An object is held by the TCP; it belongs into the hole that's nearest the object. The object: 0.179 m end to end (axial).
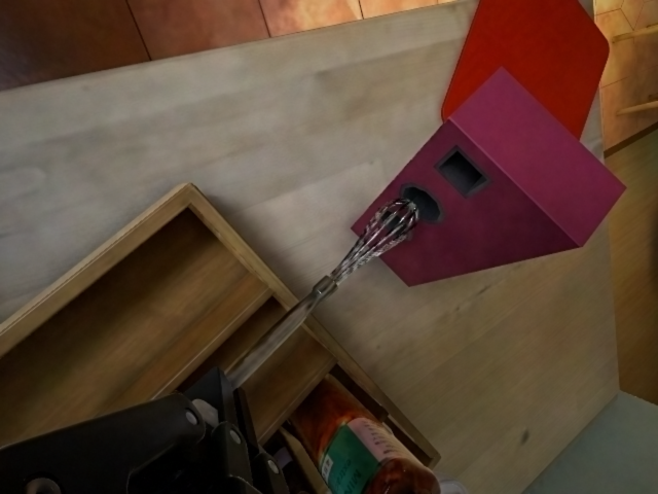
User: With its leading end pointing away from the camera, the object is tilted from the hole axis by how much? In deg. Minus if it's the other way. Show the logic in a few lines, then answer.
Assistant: Leading end at [412, 204]
50 mm back along its center line: [340, 274]
If it were straight, that would be at [342, 276]
The difference has a component of 0.4 px farther from the camera
At about 0.5 px/mm, that's 0.4 / 0.5 = 0.8 mm
Its rear end leans asin(0.8 / 50) = 1° that way, so its leading end points closer to the camera
So: -1
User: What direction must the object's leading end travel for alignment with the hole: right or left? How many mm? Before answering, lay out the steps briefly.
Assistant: Leading end at [412, 204], hole at [421, 204]
Gap along the axis ≈ 2.0 mm
Pushed straight in, it lands at [415, 201]
Its miss has a component of 5.9 px left
Scale that way ≈ 2.07 px/mm
Offset = 5.9 / 2.07 = 2.9 mm
So: Right, 2.9 mm
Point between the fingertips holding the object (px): [211, 394]
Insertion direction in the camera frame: [0.69, -0.68, 0.26]
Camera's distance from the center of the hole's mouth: 17.8 cm
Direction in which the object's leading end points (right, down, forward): [0.71, -0.66, 0.24]
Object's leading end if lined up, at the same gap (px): [418, 206]
